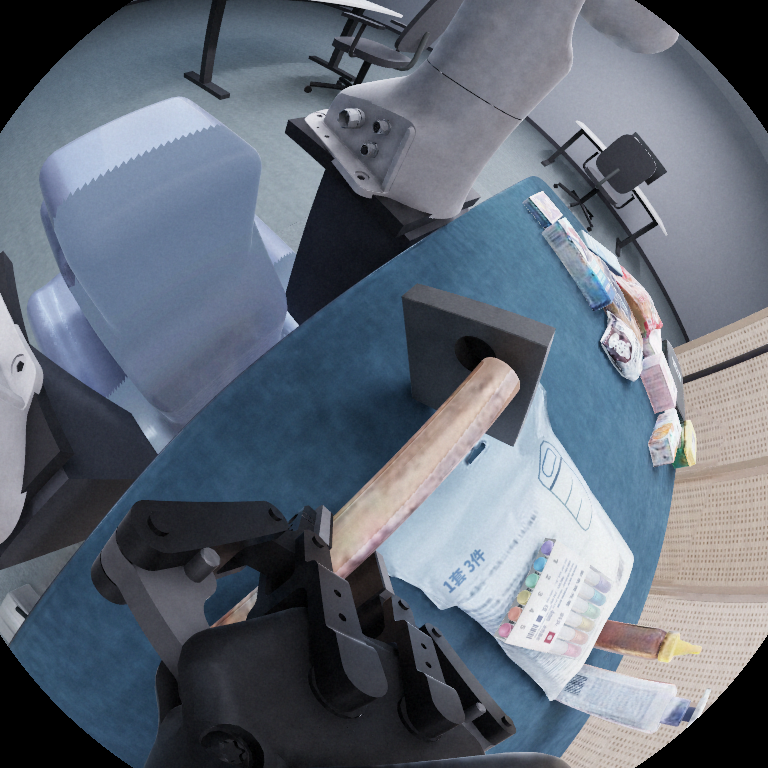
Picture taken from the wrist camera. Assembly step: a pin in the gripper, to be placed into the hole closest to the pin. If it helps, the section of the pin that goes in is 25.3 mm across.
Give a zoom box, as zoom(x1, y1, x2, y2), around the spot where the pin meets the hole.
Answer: zoom(390, 280, 650, 540)
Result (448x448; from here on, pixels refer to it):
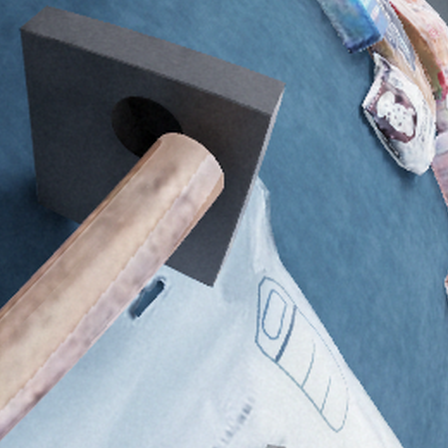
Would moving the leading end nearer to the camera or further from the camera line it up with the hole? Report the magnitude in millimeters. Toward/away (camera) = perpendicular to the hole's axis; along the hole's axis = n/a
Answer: further, 7.9 mm
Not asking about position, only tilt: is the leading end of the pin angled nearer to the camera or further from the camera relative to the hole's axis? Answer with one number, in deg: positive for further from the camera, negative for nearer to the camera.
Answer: -15
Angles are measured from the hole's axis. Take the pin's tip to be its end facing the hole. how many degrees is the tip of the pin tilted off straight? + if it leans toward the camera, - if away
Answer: +15°
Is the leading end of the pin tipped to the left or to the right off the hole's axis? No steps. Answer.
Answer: right
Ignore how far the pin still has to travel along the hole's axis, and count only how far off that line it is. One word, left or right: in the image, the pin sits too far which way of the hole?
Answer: right
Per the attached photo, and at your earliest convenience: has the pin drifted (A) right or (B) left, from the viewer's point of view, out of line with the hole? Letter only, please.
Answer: A
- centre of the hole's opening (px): (146, 130)
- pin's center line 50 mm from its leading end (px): (89, 281)
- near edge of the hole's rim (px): (161, 105)
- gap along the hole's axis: 6.4 mm
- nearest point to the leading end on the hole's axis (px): (138, 142)
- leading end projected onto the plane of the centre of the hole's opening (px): (201, 147)
